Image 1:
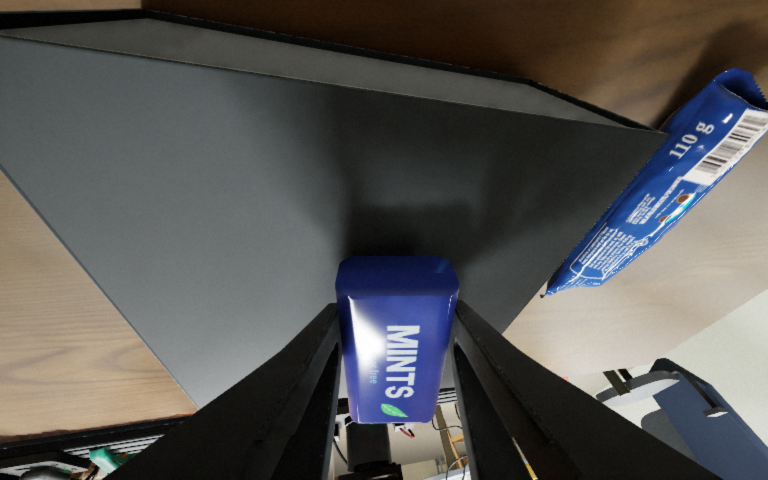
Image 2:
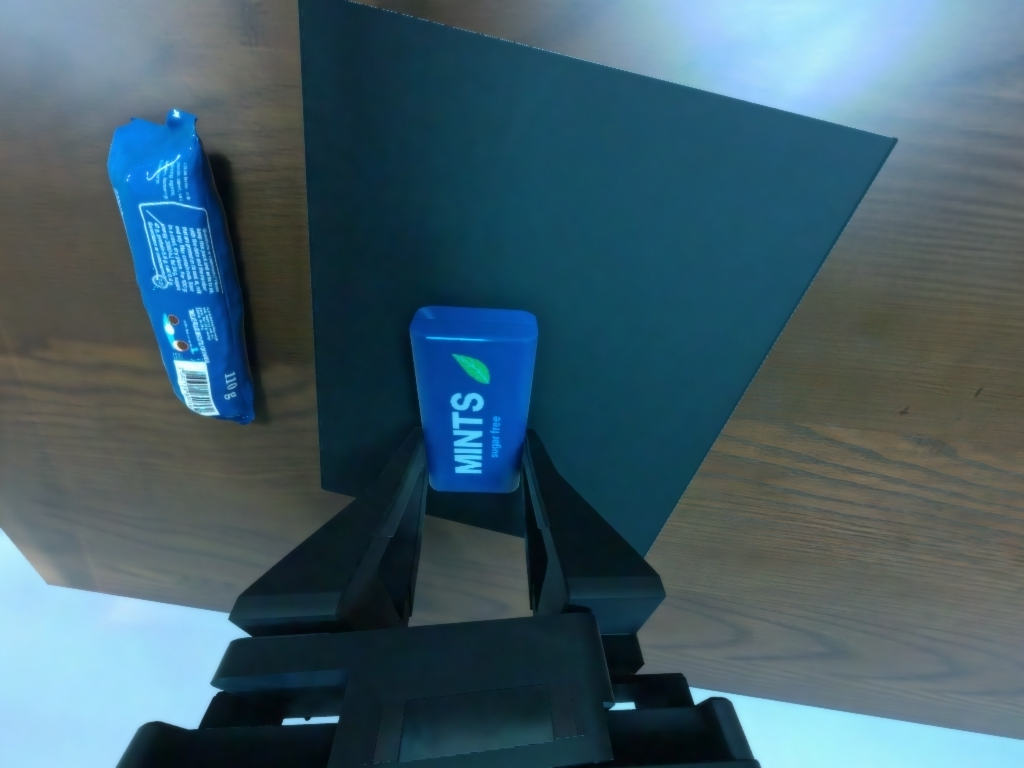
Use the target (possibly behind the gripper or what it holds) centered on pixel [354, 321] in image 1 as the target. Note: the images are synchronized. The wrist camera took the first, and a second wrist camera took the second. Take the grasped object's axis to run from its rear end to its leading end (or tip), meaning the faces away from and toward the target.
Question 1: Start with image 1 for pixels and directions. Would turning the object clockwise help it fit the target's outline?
Yes.
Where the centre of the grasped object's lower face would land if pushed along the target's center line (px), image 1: [389, 307]
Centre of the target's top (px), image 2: [521, 367]
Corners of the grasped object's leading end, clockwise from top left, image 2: [425, 303], [529, 309], [513, 456], [439, 453]

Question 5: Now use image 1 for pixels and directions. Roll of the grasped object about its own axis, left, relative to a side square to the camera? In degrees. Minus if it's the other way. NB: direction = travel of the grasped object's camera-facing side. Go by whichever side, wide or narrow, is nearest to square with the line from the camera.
-3
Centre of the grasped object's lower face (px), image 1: [392, 327]

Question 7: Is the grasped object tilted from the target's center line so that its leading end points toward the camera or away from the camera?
Away
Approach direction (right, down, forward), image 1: [-0.14, -0.66, 0.74]
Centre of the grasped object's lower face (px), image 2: [477, 393]
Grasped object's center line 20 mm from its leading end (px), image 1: [394, 368]
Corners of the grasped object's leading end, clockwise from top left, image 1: [346, 255], [443, 254], [425, 378], [356, 379]
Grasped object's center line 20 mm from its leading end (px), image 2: [473, 427]
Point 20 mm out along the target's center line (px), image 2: [517, 388]
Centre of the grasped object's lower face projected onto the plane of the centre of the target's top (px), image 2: [481, 382]

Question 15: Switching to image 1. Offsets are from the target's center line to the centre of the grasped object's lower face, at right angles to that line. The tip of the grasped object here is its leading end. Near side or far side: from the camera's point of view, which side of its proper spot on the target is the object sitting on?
Near side

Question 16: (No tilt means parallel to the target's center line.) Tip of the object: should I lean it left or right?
Left.

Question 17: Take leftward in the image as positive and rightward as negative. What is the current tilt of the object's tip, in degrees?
-7°

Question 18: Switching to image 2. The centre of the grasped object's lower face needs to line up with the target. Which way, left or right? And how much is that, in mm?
Right, 14 mm

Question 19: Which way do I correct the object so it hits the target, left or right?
right
